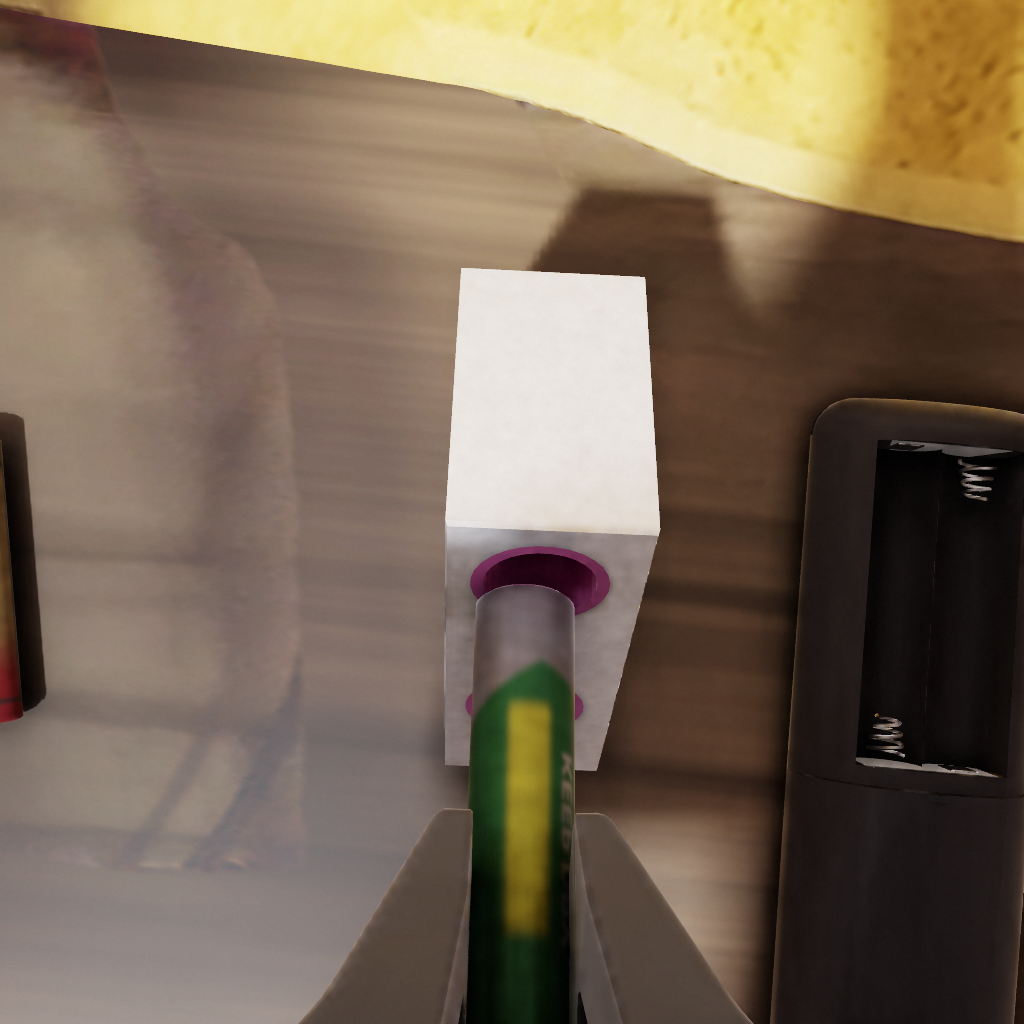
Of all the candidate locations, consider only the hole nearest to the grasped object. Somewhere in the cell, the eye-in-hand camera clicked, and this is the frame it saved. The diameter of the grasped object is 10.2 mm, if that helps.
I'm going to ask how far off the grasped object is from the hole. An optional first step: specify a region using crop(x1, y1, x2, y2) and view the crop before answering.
crop(300, 450, 790, 940)
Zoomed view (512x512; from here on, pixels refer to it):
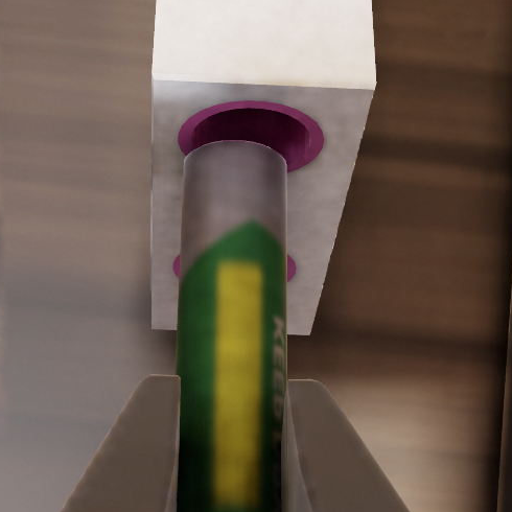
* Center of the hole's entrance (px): (250, 141)
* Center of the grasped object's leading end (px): (235, 159)
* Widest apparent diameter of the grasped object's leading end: 102 px
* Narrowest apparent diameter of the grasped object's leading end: 45 px
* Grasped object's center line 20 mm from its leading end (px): (231, 355)
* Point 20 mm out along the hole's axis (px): (249, 330)
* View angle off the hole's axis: 58 degrees
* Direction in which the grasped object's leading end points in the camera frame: [0.02, -0.87, 0.50]
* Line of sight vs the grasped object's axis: 64 degrees
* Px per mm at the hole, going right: 10.1
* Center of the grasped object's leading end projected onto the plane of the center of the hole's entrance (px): (235, 152)
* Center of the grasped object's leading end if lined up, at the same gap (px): (250, 147)
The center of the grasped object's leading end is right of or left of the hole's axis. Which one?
Left
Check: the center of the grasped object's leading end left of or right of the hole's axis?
Left
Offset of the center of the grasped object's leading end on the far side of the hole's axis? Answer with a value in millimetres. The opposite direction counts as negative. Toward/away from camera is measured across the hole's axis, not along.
2
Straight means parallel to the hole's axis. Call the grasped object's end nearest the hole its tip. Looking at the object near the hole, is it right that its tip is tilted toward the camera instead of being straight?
Yes
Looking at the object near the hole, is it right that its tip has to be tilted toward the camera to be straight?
No
